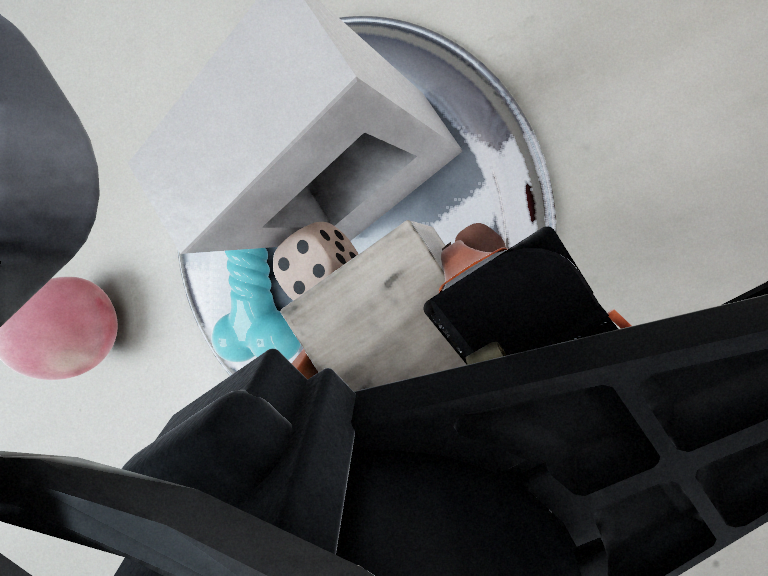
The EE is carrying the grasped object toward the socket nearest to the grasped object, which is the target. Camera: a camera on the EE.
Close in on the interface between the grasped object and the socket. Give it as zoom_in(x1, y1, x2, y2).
zoom_in(40, 20, 500, 480)
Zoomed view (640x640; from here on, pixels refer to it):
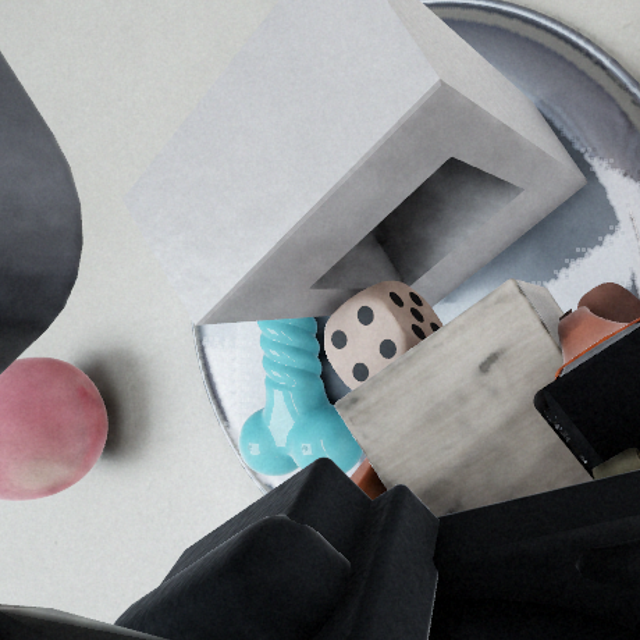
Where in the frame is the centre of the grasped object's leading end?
(451, 338)
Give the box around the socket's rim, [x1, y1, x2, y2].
[308, 156, 525, 289]
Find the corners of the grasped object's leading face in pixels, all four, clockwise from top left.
(331, 404), (512, 276), (546, 286), (411, 380)
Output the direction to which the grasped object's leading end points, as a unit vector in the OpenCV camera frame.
[-0.54, -0.84, 0.06]
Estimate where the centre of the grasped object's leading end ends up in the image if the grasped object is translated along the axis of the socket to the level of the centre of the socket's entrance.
(383, 232)
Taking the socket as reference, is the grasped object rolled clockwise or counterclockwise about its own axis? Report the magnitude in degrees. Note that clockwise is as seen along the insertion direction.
Clockwise, 9 degrees
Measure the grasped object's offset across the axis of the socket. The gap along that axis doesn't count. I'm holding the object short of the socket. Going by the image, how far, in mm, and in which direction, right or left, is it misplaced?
8.9 mm, left
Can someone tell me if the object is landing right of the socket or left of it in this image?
It's landing left of it.
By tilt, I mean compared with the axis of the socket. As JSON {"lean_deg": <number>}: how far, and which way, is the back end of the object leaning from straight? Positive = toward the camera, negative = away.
{"lean_deg": -3}
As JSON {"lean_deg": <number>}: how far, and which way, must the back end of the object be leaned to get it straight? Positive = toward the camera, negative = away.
{"lean_deg": 3}
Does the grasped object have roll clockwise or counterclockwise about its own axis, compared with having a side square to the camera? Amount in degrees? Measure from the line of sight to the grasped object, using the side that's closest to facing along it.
Counterclockwise, 16 degrees
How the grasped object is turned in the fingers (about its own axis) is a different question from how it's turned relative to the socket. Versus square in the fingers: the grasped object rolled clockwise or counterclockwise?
Clockwise
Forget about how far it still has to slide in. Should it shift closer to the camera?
No
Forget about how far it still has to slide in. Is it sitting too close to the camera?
Yes
